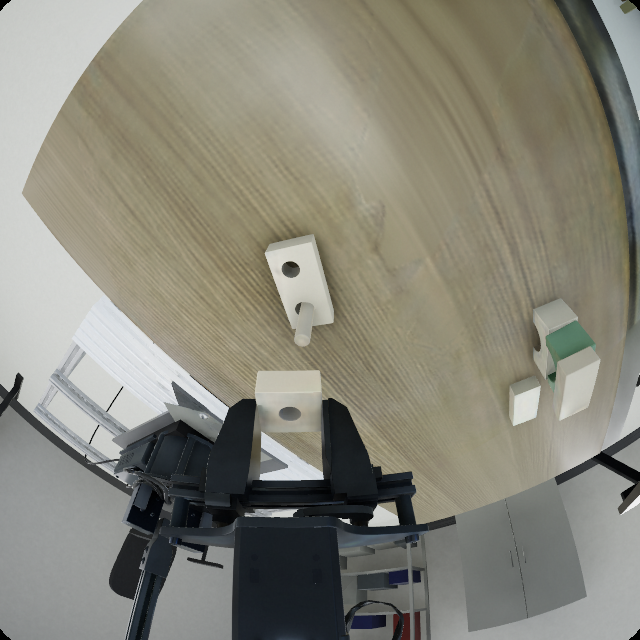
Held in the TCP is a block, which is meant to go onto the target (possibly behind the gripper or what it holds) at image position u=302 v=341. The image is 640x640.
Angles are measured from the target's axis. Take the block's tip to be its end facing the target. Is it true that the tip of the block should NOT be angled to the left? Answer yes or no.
yes
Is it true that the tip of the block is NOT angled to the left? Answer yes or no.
no
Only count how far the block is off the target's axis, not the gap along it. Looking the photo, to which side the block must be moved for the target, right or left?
Right
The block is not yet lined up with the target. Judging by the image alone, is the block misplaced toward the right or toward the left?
Toward the left
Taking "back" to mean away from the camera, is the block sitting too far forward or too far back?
too far back
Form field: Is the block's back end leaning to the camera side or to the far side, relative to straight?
The back end leans 5° to the camera side.
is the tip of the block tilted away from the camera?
yes
